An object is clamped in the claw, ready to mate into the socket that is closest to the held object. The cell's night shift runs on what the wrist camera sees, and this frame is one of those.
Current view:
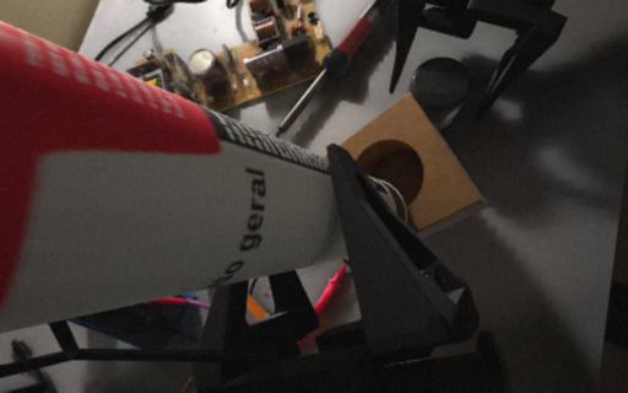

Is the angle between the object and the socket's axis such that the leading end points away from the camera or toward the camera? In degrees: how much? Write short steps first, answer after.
If it were straight, the object would be seen about 25° from end-on
It's seen about 21° from end-on
Its tail end leans 25 - 21 = 4° toward the camera, so its leading end points away from the camera
So: 4° away
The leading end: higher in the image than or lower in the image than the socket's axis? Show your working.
Leading end at (370, 216), socket at (384, 176)
Gap along the axis ≈ 2.6 mm
Pushed straight in, it lands at (372, 216)
Its miss has a component of 41.4 px down in the image
Scale that way ≈ 1.37 px/mm
Offset = 41.4 / 1.37 = 30.2 mm
So: lower
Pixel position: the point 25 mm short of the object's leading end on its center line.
(356, 214)
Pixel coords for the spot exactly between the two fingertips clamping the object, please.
(288, 175)
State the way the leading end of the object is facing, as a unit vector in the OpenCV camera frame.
[0.53, 0.09, 0.84]
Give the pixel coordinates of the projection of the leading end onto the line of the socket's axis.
(383, 176)
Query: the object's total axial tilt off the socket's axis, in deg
4
